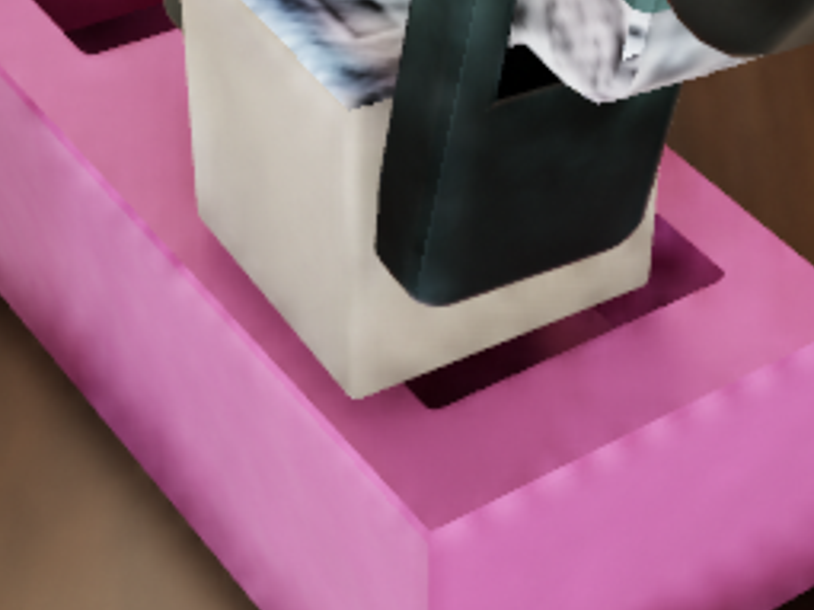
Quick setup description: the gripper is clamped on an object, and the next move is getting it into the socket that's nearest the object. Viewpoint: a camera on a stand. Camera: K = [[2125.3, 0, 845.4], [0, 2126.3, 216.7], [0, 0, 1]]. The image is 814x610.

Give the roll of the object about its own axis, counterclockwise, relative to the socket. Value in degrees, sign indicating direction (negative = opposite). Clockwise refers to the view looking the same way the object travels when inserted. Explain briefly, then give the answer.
Across its leading end, its midline runs from [268, 308] to [565, 200]
Matched to the socket, that would run from [271, 312] to [562, 197]
So it's rolled about 2° clockwise
Answer: -2

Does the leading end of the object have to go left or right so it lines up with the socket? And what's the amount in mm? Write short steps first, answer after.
Leading end at [423, 252], socket at [490, 247]
Gap along the axis ≈ 0.8 mm
Pushed straight in, it lands at [423, 259]
Its miss has a component of 66.2 px left
Scale that way ≈ 11.93 px/mm
Offset = 66.2 / 11.93 = 5.5 mm
Answer: Right, 5.5 mm

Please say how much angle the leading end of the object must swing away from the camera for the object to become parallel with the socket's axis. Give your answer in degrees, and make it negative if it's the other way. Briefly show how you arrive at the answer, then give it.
If it were straight, the object would be seen about 51° from end-on
It's seen about 51° from end-on
Its upper end leans 51 - 51 = 0°
Answer: 0

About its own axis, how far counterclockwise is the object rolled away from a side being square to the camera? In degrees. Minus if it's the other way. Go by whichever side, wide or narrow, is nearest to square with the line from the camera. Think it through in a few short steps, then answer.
Across its leading end, its midline runs from [268, 308] to [565, 200]
Square to the camera, that would run from [248, 249] to [594, 255]
So it's rolled about 32° counterclockwise
Answer: 32

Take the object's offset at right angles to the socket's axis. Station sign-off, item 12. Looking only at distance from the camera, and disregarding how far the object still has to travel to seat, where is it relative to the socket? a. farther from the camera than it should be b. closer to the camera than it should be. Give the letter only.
b

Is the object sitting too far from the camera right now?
No

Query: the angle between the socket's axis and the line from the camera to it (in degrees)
51°
